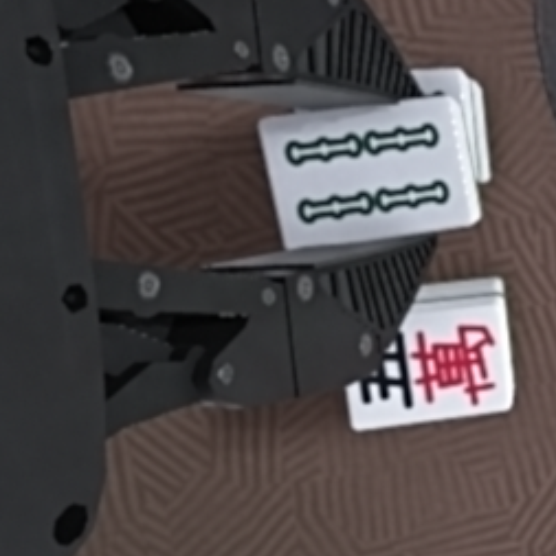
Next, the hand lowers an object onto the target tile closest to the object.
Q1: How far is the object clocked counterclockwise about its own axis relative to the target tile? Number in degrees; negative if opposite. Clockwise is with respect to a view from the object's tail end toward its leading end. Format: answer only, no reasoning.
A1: 4.9

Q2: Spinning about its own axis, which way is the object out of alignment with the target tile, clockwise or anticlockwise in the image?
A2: It's out anticlockwise.

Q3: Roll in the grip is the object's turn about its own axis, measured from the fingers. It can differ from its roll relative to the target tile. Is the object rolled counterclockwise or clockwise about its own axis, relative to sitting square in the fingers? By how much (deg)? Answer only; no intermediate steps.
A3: Counterclockwise, 5.7 degrees

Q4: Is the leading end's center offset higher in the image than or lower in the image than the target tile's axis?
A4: Lower

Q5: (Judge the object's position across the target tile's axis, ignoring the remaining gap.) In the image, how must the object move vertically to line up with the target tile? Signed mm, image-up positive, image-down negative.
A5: +13.0 mm
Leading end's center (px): [389, 173]
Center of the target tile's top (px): [383, 130]
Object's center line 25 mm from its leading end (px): [368, 173]
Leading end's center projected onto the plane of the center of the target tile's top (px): [391, 173]
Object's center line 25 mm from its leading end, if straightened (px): [368, 173]
